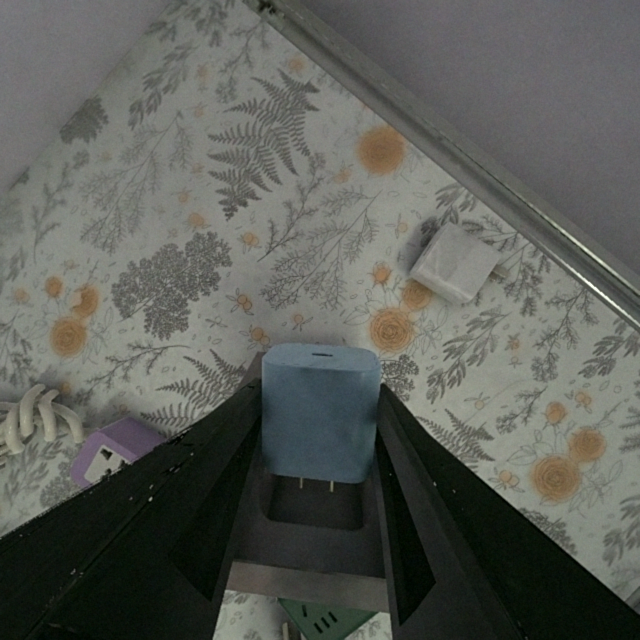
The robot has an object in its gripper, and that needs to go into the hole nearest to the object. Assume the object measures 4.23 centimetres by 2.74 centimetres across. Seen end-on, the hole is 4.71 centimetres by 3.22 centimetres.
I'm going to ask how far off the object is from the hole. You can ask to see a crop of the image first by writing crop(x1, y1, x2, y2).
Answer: crop(120, 310, 440, 630)
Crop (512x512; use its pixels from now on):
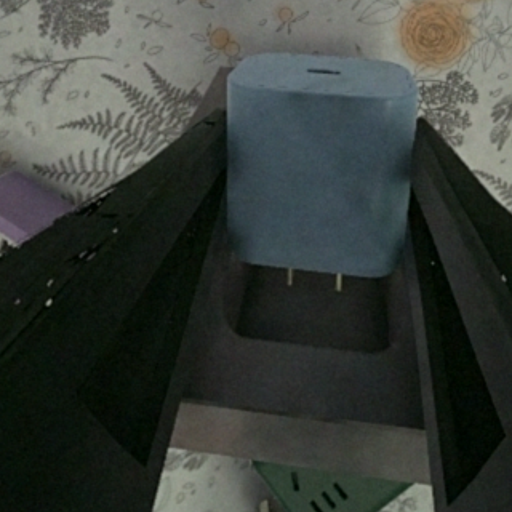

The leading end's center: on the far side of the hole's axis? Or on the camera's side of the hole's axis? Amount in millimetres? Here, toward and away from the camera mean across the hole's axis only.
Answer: camera's side, 2.8 mm

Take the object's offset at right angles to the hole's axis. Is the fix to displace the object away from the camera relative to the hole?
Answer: Yes

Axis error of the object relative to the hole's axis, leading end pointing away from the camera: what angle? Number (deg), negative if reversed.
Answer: -18.1

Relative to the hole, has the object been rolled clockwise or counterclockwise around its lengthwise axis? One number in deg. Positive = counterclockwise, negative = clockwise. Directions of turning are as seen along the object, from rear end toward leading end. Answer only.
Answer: -0.9
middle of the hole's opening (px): (314, 270)
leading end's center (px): (314, 280)
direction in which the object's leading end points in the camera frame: [-0.04, 0.98, 0.17]

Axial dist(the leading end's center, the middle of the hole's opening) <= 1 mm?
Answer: yes
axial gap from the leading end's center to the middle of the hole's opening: 0.9 mm
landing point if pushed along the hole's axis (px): (314, 281)
